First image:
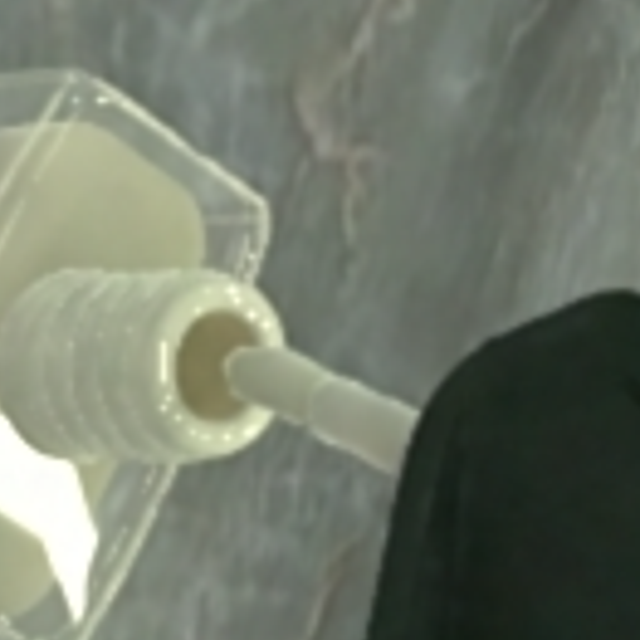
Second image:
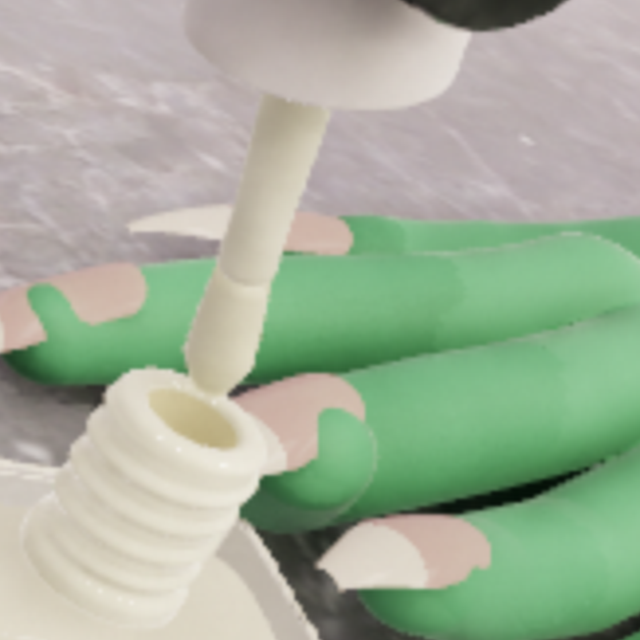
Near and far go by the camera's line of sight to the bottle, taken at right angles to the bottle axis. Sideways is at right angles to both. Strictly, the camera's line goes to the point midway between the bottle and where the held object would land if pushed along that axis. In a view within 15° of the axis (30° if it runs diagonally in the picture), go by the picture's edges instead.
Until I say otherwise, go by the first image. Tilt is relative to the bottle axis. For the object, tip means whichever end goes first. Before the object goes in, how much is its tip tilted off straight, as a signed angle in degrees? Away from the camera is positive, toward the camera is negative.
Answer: +9°

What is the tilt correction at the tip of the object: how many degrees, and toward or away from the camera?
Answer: 9° toward the camera

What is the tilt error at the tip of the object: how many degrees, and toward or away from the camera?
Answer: 9° away from the camera

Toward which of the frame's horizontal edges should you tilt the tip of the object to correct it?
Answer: Toward the bottom edge
